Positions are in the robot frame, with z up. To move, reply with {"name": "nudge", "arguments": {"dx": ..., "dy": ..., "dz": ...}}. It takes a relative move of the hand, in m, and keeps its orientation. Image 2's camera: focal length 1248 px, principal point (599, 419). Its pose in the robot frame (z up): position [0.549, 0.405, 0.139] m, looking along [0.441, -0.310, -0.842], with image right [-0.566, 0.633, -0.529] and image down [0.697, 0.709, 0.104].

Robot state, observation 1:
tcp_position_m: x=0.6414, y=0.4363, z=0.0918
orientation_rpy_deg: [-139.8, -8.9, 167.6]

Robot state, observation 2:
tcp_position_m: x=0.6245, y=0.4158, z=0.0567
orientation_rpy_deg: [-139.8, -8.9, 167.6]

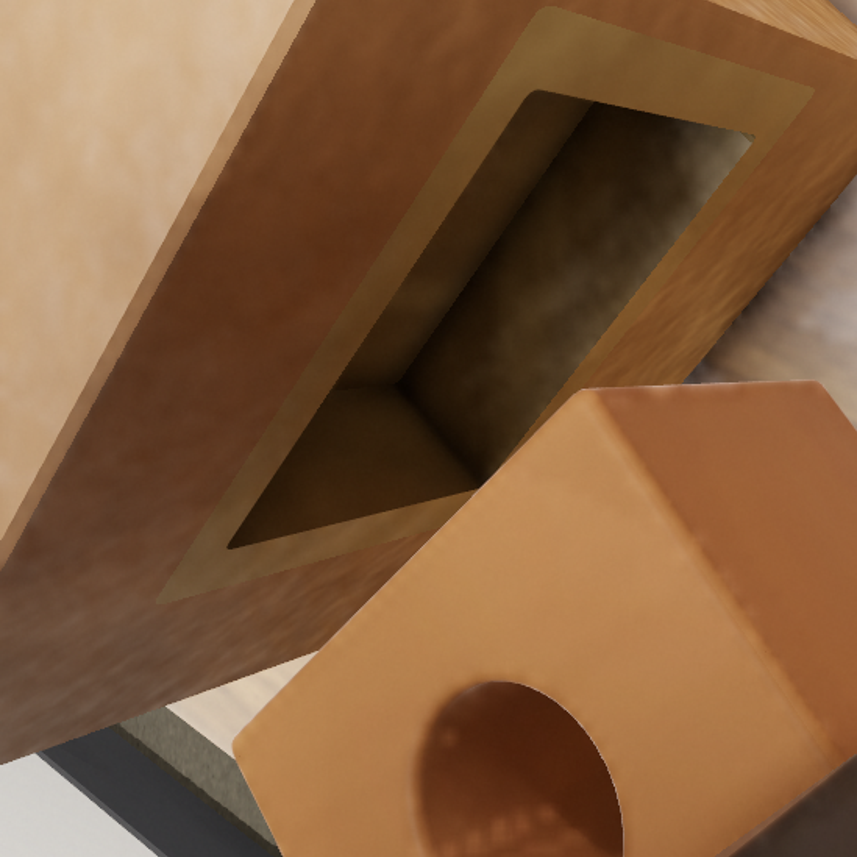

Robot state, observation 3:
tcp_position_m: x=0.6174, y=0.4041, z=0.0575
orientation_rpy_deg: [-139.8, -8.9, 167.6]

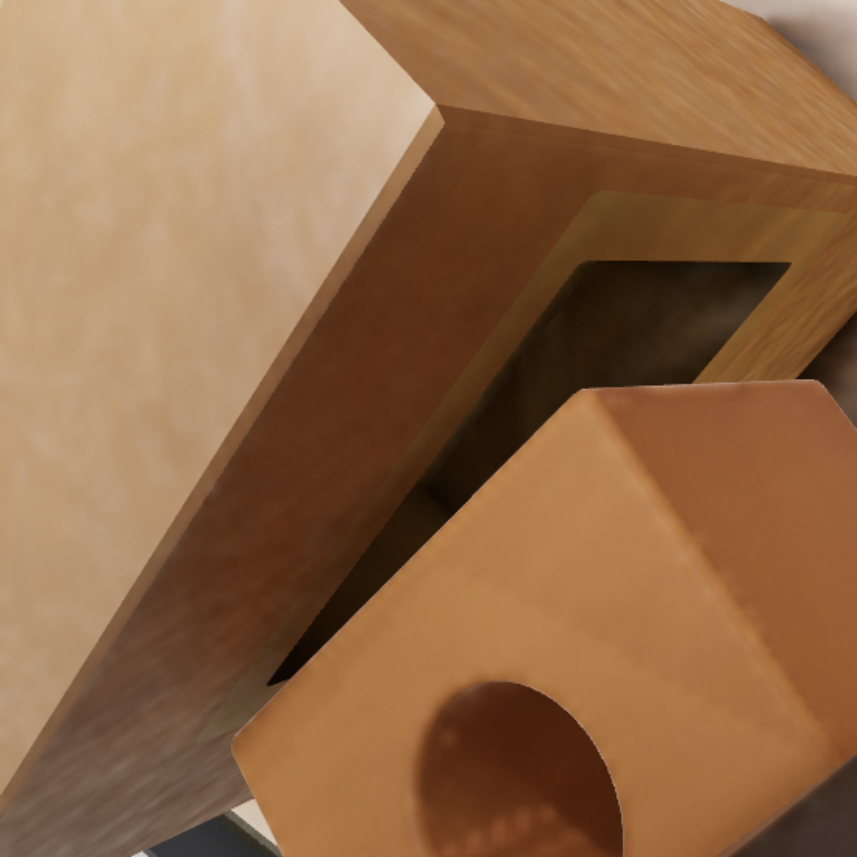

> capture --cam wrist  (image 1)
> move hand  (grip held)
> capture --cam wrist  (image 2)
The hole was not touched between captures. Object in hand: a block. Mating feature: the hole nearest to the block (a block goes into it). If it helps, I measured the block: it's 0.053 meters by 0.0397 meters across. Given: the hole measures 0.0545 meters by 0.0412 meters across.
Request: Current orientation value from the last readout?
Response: [-139.8, -8.9, 167.6]
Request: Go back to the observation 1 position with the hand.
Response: {"name": "nudge", "arguments": {"dx": 0.0240, "dy": 0.0322, "dz": 0.0343}}
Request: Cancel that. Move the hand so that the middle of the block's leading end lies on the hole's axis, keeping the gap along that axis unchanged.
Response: {"name": "nudge", "arguments": {"dx": -0.0031, "dy": 0.0000, "dz": -0.0067}}
